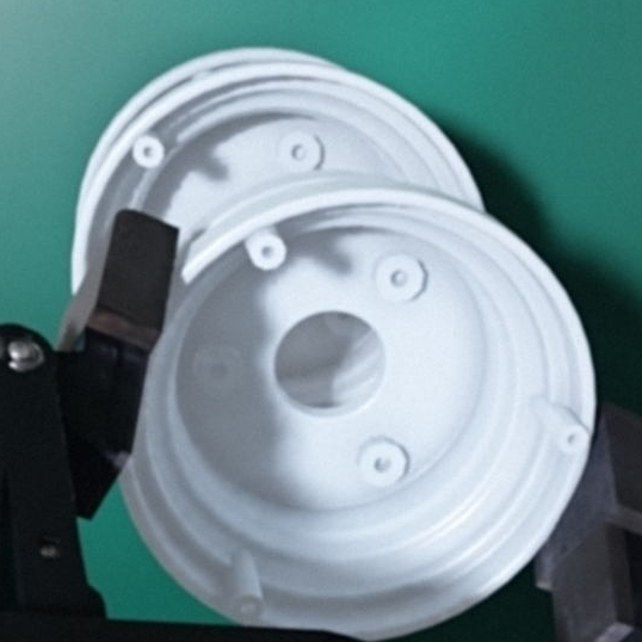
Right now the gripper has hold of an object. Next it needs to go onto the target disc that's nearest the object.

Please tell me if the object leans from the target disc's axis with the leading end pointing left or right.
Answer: Left

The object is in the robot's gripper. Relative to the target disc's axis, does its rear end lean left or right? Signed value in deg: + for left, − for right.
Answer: -2

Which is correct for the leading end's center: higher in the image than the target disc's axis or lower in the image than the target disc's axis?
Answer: Lower

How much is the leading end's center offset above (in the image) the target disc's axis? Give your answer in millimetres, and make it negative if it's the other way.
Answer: -9.4

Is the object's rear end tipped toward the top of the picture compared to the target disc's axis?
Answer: No

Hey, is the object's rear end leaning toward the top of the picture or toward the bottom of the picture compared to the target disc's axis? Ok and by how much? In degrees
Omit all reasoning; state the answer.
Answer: 4 degrees down
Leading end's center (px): (326, 356)
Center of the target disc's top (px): (287, 280)
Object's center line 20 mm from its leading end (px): (351, 408)
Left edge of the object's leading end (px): (133, 367)
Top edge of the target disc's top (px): (282, 61)
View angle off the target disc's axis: 14 degrees

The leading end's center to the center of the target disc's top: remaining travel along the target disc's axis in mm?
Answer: Unclear when looking along the axis: about 0 to 11 mm. A look from the side would settle it.
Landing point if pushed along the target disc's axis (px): (320, 343)
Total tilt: 4 degrees
